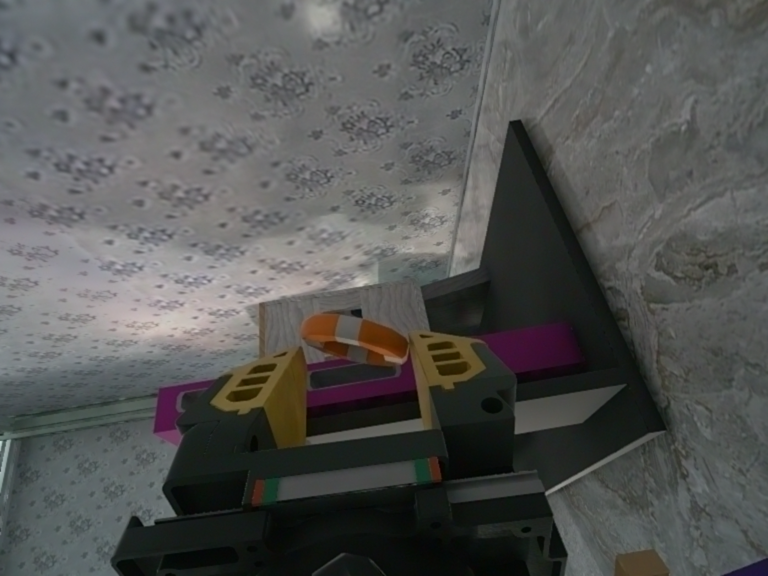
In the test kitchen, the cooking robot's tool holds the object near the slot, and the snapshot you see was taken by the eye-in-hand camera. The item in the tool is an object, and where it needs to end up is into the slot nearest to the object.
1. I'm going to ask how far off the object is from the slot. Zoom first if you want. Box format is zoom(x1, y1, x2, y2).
zoom(240, 220, 470, 450)
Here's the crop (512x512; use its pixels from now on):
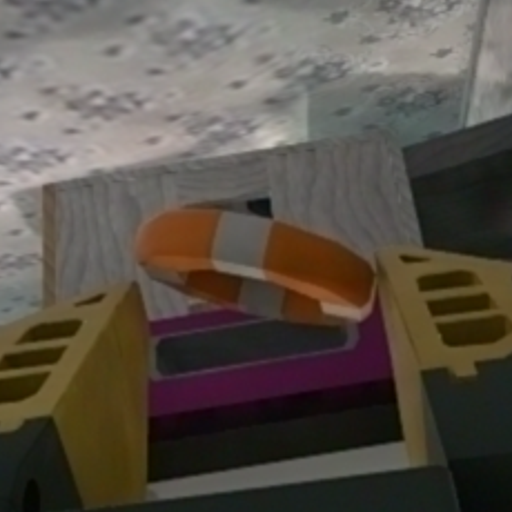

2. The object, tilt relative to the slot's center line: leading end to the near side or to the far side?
Far side

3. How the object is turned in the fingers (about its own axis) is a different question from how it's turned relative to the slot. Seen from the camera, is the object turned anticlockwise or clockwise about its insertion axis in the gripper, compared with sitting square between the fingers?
Clockwise

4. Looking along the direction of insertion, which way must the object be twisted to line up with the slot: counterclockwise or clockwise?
counterclockwise

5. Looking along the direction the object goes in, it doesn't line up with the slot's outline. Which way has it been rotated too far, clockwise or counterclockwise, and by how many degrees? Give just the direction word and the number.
clockwise 21.2

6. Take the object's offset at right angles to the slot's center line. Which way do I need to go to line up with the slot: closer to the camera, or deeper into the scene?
Deeper into the scene.

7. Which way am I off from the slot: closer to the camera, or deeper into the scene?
Closer to the camera.

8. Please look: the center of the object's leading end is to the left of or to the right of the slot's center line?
Right

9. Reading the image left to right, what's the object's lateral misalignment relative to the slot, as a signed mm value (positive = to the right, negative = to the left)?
+6.6 mm

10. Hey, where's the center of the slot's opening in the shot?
(251, 342)

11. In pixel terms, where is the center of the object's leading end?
(268, 297)

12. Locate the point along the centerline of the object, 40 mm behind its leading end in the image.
(245, 246)

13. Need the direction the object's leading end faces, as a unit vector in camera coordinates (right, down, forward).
[0.05, 0.36, 0.93]

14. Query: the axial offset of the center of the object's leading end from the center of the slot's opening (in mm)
32.0 mm

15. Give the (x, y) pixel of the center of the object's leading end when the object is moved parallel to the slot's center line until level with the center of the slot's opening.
(282, 351)

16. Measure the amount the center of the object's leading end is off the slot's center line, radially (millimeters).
8.1 mm
